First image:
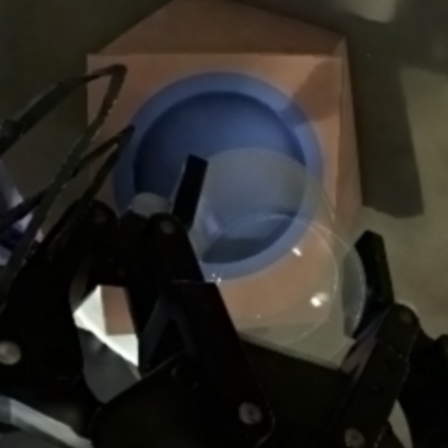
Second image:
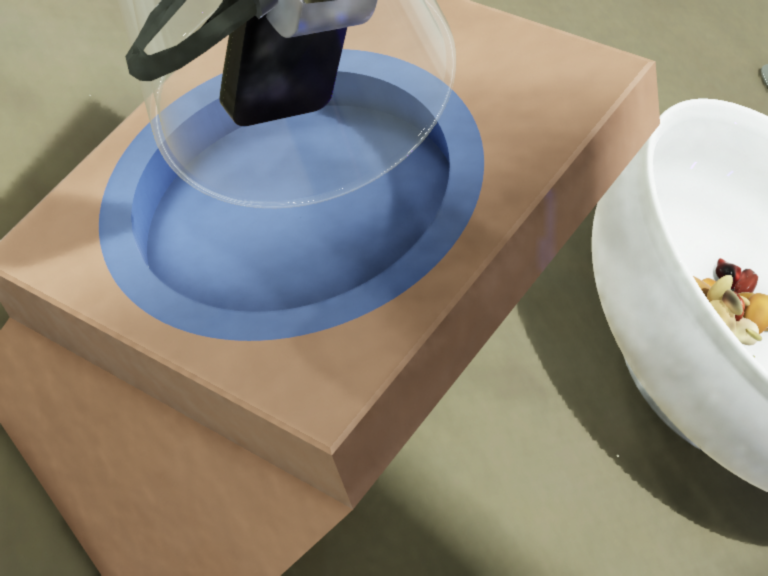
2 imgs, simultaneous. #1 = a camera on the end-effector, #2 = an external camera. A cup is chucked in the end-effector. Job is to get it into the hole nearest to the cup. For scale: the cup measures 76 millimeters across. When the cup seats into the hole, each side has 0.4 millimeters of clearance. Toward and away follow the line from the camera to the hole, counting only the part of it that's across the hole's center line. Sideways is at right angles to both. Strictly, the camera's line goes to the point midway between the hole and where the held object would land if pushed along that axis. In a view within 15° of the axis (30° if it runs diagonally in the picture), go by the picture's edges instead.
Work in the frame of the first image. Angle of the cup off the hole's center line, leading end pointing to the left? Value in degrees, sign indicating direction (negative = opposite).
0
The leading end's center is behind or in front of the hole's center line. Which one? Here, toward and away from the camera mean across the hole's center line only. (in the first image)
behind
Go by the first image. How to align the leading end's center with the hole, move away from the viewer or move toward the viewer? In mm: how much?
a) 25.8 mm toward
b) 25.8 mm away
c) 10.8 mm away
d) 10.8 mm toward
a
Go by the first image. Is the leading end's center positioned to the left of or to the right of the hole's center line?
right
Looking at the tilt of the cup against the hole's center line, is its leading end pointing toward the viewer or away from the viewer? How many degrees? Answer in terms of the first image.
away, 6°
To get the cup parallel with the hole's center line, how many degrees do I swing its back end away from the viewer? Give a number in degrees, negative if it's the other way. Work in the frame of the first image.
6
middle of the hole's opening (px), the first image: [220, 180]
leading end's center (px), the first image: [249, 235]
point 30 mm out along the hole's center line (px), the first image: [228, 197]
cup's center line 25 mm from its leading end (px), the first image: [257, 249]
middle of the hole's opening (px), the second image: [288, 183]
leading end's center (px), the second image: [301, 81]
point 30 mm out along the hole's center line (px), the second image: [256, 90]
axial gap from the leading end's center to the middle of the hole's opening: 8.2 mm
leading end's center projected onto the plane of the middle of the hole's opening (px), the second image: [309, 106]
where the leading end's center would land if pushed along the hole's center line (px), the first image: [247, 230]
